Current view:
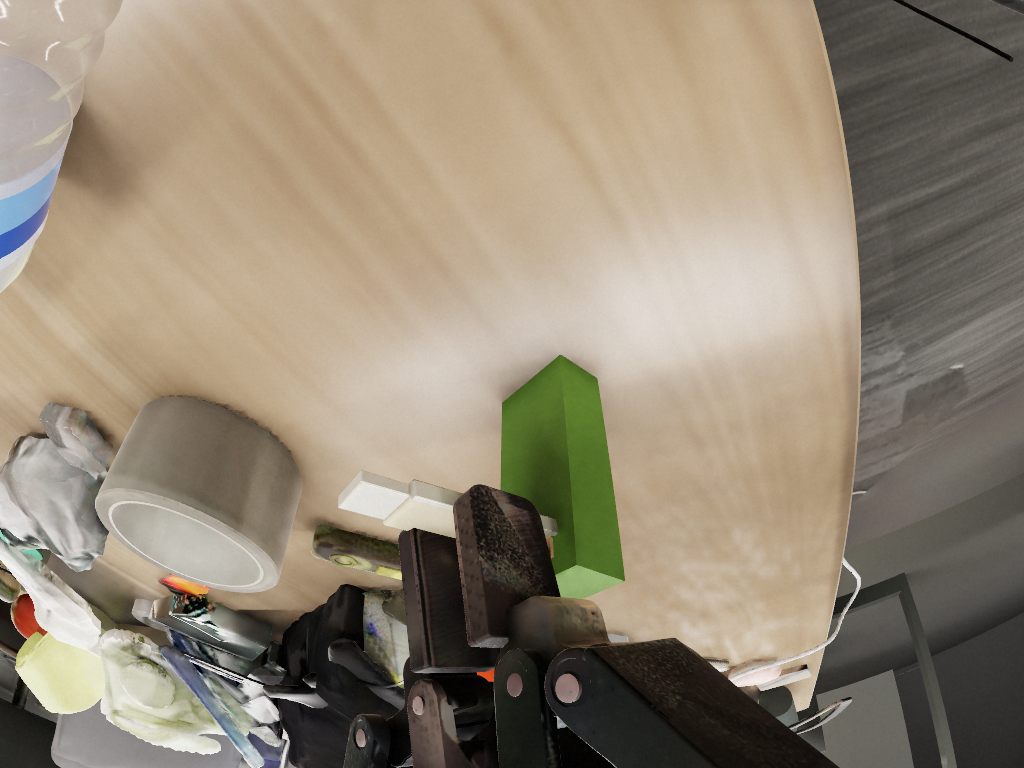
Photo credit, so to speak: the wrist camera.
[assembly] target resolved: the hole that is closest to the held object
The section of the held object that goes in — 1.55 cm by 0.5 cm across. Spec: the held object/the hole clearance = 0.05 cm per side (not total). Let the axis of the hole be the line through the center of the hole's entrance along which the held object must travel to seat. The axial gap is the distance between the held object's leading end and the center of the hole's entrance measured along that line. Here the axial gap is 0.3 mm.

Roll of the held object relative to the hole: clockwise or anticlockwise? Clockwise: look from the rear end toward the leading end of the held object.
Anticlockwise
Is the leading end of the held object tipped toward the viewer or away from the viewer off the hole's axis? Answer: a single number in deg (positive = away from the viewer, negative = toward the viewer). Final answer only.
5
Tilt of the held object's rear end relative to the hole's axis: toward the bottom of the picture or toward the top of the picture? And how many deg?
Down, 7°
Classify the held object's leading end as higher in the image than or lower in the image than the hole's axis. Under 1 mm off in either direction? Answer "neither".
Higher
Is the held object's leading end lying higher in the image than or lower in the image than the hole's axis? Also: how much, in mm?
Higher, 6 mm
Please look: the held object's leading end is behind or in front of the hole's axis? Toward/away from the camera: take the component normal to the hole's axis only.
In front
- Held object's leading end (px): (538, 538)
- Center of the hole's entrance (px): (529, 557)
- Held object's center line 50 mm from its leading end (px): (371, 496)
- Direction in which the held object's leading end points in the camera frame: [0.76, 0.34, 0.56]
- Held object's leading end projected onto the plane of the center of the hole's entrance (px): (539, 538)
